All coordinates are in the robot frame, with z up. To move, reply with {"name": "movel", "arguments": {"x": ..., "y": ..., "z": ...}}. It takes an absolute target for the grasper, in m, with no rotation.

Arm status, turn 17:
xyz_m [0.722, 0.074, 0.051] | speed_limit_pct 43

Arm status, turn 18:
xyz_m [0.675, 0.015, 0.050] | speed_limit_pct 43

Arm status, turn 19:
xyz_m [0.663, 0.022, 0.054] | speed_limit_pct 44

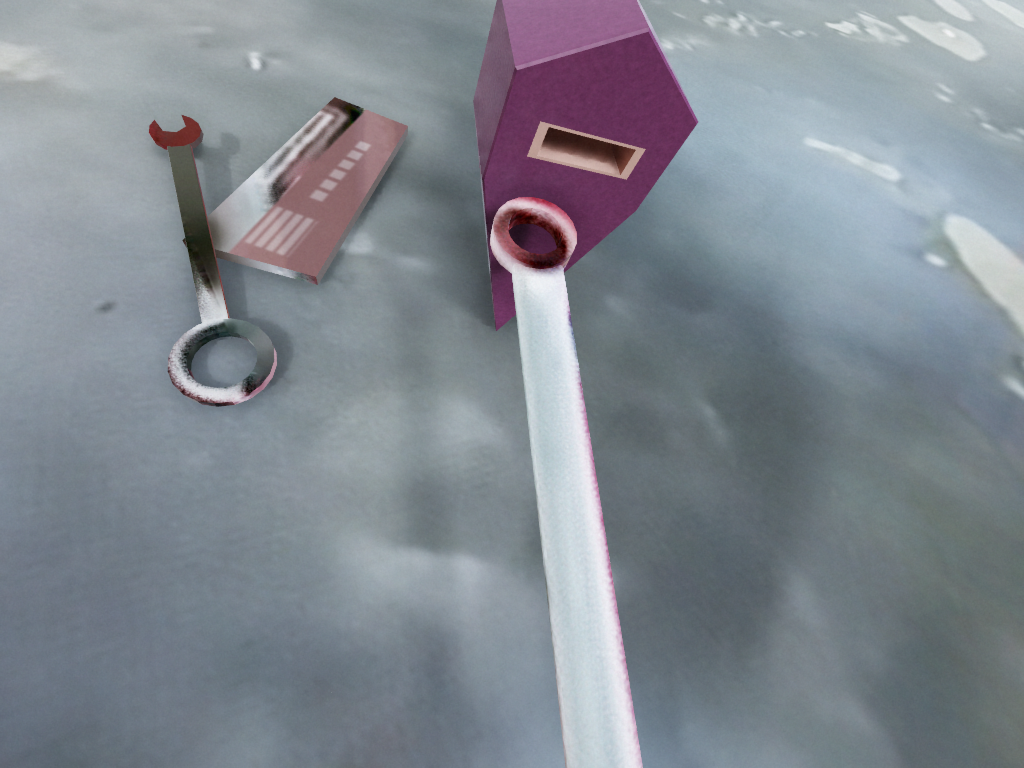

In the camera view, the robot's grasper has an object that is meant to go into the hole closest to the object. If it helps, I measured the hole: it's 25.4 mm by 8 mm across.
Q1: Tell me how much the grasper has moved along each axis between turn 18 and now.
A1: [-0.012, 0.007, 0.004]
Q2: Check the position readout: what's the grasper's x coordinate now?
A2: 0.663
